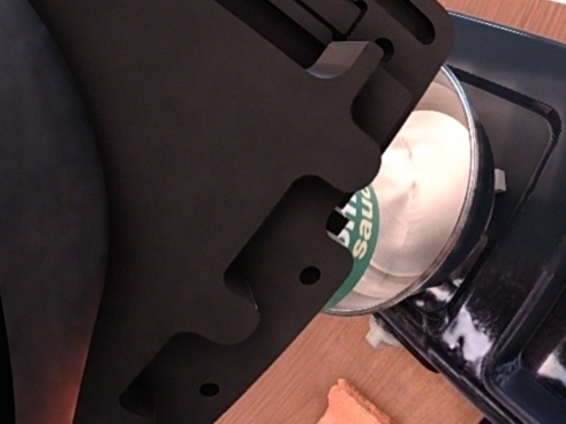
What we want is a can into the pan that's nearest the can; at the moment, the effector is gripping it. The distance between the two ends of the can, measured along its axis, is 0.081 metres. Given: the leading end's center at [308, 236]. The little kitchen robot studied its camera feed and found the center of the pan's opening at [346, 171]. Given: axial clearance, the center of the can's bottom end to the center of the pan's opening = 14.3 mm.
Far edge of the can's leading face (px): [258, 218]
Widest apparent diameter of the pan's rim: 270 px
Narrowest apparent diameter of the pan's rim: 201 px
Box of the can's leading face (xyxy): [248, 160, 380, 319]
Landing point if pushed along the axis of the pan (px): [332, 241]

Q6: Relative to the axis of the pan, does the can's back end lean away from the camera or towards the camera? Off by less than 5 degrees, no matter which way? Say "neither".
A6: neither

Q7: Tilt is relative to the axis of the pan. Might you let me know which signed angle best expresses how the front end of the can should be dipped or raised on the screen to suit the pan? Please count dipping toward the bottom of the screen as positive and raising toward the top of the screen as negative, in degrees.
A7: -11°

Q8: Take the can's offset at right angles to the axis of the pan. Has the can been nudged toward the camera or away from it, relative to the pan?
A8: Toward it

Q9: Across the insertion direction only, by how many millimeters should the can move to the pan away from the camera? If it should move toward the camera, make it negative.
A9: +2.5 mm
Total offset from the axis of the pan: 29.5 mm
